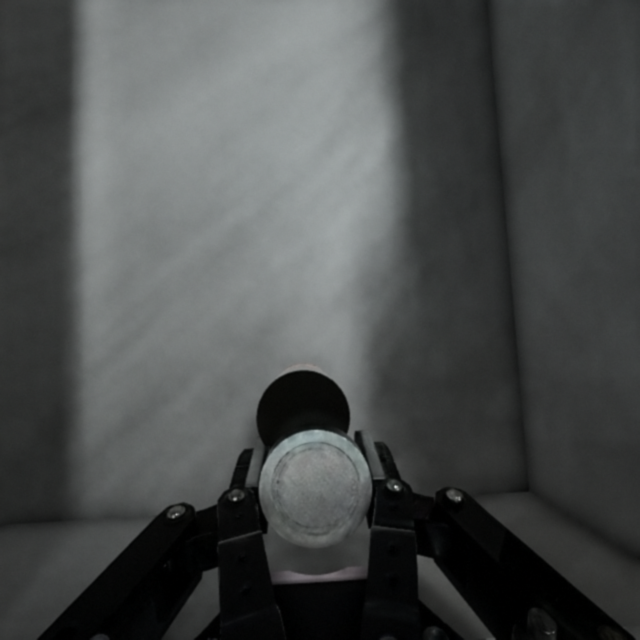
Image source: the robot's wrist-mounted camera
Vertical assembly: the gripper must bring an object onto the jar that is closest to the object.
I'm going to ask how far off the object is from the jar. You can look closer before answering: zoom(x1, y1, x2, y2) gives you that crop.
zoom(150, 210, 500, 560)
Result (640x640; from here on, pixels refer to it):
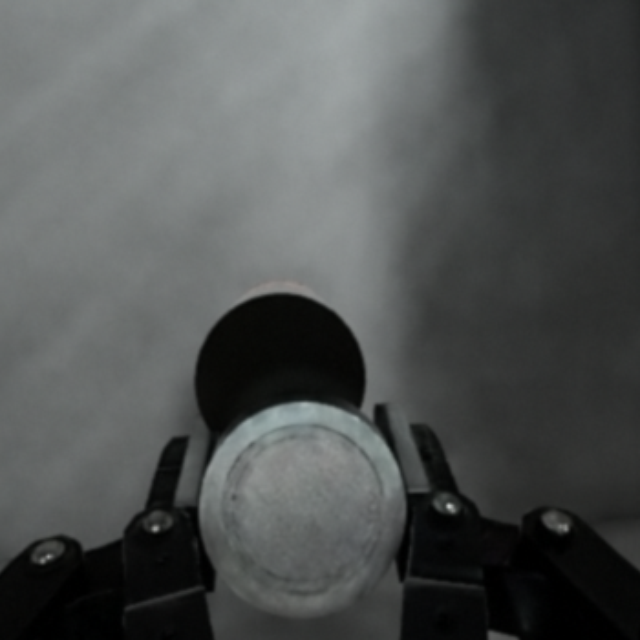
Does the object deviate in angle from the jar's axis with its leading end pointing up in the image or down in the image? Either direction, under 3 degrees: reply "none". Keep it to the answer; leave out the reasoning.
none
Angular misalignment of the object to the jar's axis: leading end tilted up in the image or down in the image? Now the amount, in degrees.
0 degrees
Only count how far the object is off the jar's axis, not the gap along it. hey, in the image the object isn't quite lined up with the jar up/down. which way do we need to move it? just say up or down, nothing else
up
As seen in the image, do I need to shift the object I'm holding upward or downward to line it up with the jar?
upward
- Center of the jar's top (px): (280, 379)
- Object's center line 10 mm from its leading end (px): (302, 504)
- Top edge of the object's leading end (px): (302, 390)
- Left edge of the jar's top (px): (193, 380)
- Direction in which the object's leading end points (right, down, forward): [-0.03, 0.09, 1.00]
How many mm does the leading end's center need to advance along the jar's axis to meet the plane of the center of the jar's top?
Can't tell exactly from nearly end-on: roughly 7 to 24 mm. A look from the side would help.
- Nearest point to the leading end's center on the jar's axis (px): (280, 390)
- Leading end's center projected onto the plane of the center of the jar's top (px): (300, 467)
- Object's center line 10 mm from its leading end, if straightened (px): (303, 504)
